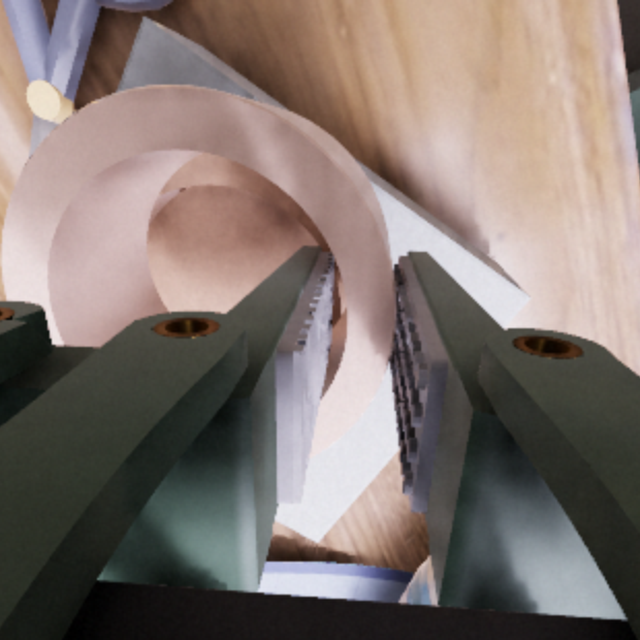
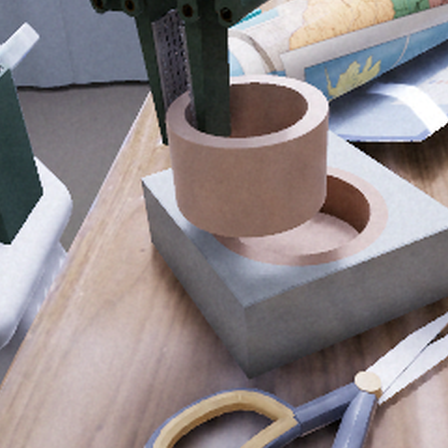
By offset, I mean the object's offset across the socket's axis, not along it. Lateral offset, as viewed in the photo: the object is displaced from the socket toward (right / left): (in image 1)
Right
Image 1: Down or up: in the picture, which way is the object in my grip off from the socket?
up
